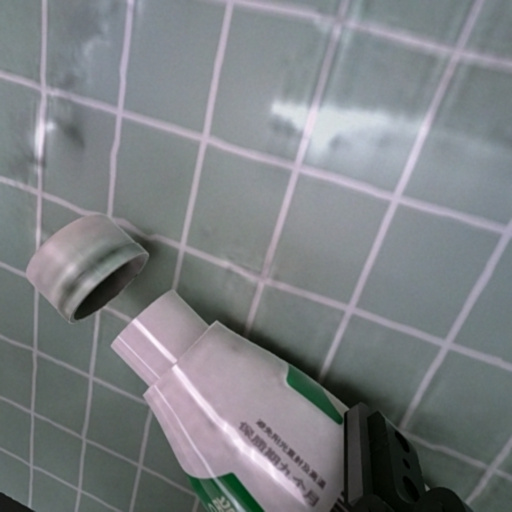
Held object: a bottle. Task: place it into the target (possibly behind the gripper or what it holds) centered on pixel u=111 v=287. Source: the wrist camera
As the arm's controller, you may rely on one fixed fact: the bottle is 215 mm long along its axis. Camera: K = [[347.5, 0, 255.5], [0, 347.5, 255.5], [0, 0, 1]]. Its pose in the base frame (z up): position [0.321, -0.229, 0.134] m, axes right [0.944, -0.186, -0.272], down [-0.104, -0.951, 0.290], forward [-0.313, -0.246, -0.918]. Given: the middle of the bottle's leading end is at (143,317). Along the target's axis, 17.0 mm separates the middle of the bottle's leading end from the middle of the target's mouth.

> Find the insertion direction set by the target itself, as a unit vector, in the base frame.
[-0.61, 0.80, -0.01]

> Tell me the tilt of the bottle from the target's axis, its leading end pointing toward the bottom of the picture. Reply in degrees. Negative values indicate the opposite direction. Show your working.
Leading end at (143,317)
50 mm back along its center line: (236,412)
If it were straight, that would be at (238,409)
The difference has a component of 3.0 px toward the bottom of the picture
At about 2.83 px/mm, that's 3.0 / 2.83 = 1.1 mm
Its tail end leans asin(1.1 / 50) = 1° that way, so its leading end points toward the top of the picture
So: -1

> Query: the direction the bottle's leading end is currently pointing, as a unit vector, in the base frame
[-0.60, 0.80, -0.03]

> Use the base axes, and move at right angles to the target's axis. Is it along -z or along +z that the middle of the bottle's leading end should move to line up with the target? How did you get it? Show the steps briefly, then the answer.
Move toward the bottom of the picture ≈ 0.3 mm, along [-0.59, -0.44, 0.68]
Move to the far side ≈ 2.0 mm, along [-0.54, -0.42, -0.73]
z: 0.3 × 0.68 + 2.0 × -0.73 = -1.3 mm
So: -z

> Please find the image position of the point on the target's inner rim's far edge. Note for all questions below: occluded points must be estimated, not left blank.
(118,293)

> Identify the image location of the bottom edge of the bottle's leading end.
(111,347)

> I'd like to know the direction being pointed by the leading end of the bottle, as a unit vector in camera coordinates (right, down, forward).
[-0.71, -0.71, 0.02]

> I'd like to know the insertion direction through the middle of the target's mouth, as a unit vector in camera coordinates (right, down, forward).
[-0.72, -0.70, 0.00]

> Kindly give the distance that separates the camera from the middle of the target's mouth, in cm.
14.5 cm

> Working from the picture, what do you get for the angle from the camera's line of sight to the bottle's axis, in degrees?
83

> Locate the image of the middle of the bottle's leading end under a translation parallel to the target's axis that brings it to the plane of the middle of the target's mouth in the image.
(111,286)
